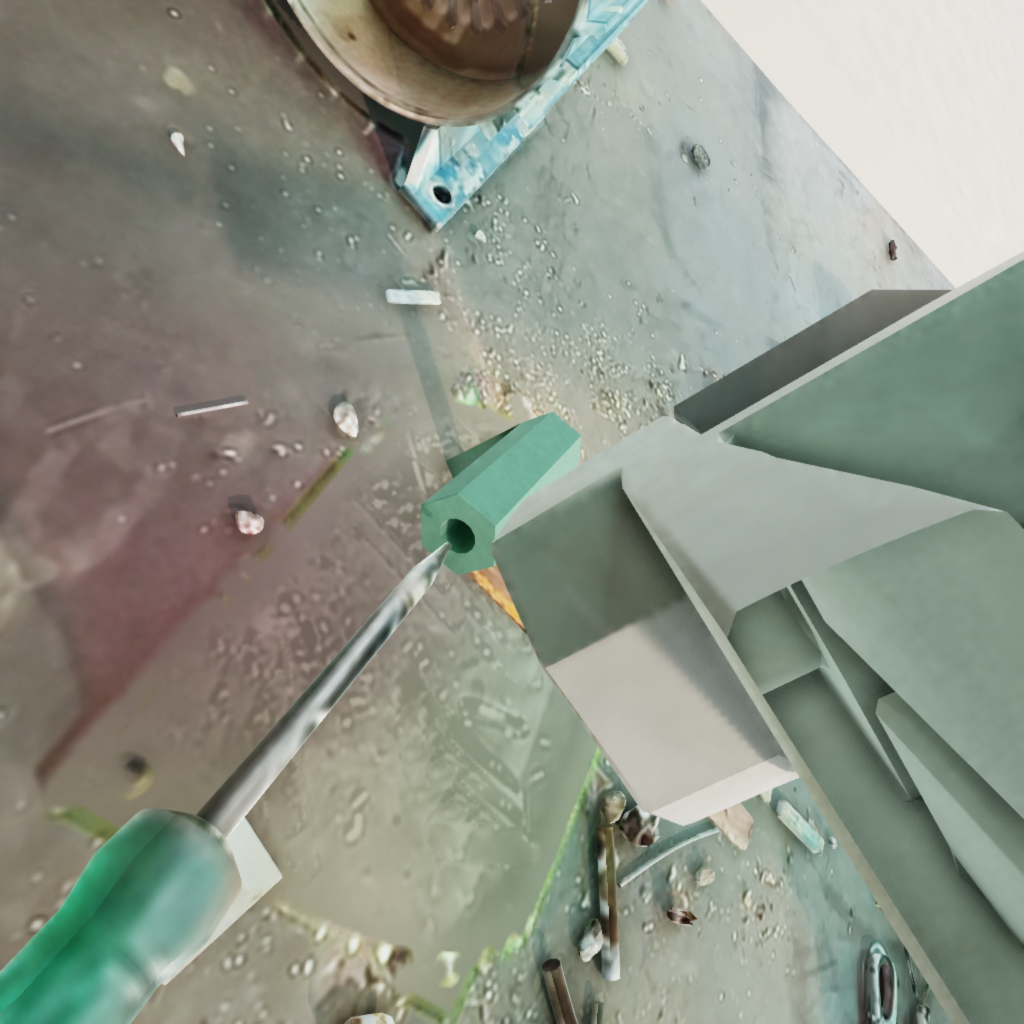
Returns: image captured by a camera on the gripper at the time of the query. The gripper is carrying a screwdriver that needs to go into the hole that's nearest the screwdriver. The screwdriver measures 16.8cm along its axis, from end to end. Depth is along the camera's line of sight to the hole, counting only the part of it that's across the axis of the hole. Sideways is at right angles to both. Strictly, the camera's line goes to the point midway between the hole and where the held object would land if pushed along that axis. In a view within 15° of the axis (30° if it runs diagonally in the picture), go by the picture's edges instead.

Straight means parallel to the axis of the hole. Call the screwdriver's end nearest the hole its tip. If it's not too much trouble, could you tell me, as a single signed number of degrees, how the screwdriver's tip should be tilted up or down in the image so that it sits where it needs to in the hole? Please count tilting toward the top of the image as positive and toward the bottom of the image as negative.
-4°
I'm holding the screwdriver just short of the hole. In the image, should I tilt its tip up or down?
Down
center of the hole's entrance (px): (457, 536)
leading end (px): (448, 544)
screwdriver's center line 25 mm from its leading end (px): (398, 604)
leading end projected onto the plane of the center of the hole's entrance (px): (456, 536)
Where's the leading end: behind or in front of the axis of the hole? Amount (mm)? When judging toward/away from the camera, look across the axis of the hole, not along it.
0.2 mm behind
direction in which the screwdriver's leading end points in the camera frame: [0.33, -0.45, 0.83]
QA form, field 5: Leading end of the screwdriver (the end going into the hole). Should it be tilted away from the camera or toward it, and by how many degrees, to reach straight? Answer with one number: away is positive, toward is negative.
-3°
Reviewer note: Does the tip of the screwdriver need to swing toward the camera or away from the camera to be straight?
The tip needs to swing 3° toward the camera.
